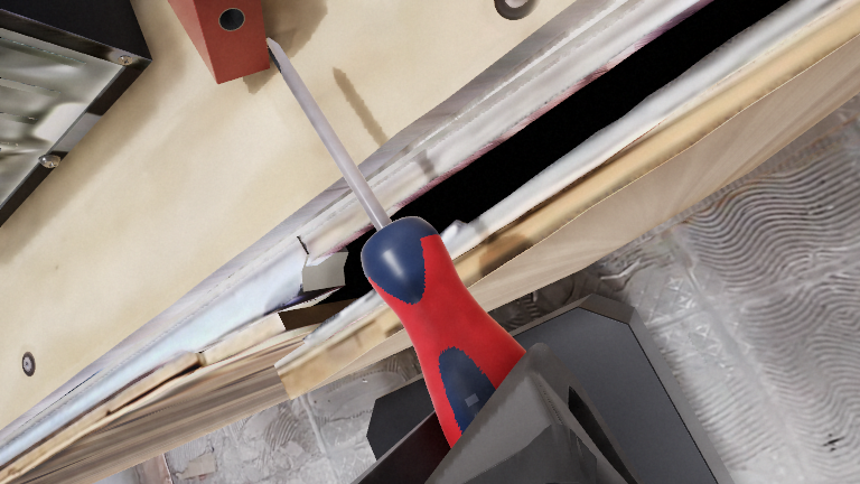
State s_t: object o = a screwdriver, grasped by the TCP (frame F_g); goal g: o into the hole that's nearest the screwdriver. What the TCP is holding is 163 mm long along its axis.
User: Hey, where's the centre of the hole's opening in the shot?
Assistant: [232, 19]
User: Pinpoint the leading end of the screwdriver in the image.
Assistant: [267, 38]
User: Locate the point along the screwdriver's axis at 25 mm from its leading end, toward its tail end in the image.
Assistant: [305, 99]
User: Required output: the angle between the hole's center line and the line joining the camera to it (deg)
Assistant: 44
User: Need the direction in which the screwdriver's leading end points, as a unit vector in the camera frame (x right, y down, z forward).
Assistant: [-0.53, -0.81, 0.25]
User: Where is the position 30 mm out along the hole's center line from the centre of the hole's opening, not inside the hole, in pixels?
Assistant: [275, 88]
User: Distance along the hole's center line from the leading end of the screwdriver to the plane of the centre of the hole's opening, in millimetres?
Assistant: 16.6 mm
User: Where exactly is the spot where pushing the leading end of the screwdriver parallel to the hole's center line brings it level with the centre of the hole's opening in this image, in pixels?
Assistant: [243, 1]
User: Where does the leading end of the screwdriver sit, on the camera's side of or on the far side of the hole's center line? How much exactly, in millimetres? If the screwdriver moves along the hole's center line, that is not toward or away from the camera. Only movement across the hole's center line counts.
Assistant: 3.8 mm to the camera's side
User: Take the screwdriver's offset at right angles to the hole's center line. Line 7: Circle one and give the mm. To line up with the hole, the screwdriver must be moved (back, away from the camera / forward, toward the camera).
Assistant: Back, away from the camera, 3.8 mm
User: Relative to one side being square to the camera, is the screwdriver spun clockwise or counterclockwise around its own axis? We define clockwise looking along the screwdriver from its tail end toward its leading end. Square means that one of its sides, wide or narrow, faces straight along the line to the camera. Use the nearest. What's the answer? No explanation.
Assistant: clockwise
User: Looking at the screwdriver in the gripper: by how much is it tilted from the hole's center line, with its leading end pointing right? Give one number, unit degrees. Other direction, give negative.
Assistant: 1
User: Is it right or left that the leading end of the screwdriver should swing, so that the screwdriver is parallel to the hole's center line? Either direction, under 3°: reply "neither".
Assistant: neither
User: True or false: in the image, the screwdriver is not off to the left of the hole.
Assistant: True
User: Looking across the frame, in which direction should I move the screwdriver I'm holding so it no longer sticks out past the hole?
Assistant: To the left.
